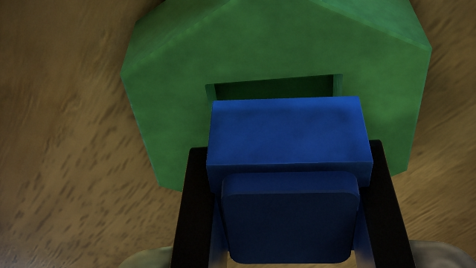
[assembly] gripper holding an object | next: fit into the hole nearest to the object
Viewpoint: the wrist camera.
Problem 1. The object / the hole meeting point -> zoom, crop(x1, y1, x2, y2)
crop(190, 8, 450, 268)
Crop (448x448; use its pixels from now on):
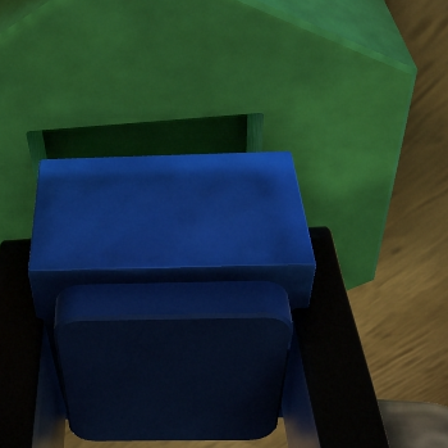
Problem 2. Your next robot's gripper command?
Move the object 1.9 mm left and 3.7 mm farther from the camera. Then push it straight in.
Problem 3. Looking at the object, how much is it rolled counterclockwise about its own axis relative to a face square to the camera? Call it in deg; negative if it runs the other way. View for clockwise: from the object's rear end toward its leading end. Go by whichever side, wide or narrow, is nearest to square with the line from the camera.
-1
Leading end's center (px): x=164, y=239
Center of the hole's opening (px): x=149, y=207
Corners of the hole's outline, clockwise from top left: x=25, y=131, x=264, y=112, x=255, y=271, x=56, y=284
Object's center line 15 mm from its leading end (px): x=168, y=325
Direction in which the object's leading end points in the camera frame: [0.04, -0.71, 0.70]
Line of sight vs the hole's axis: 44 deg
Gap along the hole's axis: 10.7 mm
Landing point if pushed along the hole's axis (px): x=160, y=188
